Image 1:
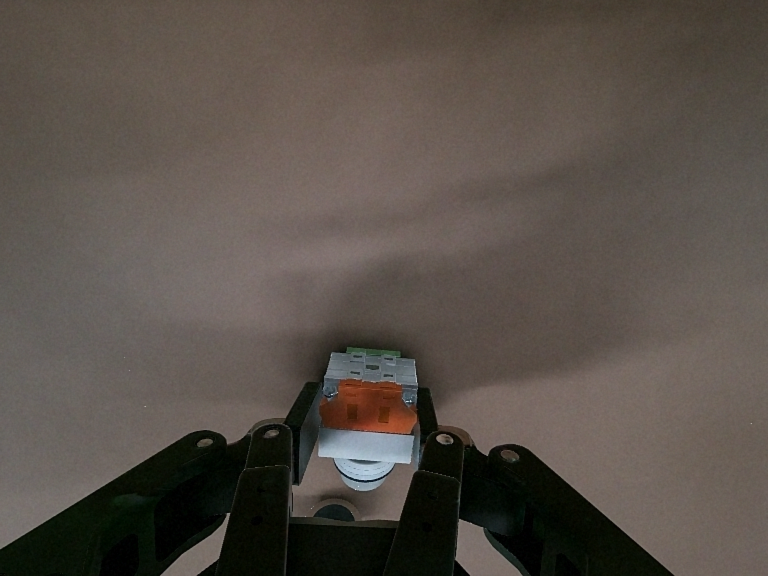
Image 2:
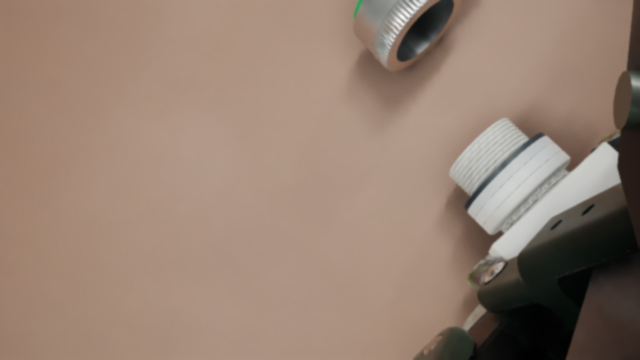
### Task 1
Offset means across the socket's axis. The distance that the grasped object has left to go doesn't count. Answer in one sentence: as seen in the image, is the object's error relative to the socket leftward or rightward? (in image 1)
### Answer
Its error is rightward.
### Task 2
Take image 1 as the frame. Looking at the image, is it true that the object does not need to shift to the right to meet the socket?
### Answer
Yes
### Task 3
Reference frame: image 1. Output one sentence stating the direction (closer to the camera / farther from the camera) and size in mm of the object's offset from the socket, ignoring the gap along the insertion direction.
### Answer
The object is 2 mm farther from the camera.
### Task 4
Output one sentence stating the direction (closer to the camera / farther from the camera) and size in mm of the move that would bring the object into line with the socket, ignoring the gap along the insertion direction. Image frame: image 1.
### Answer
Move it 2 mm closer to the camera.
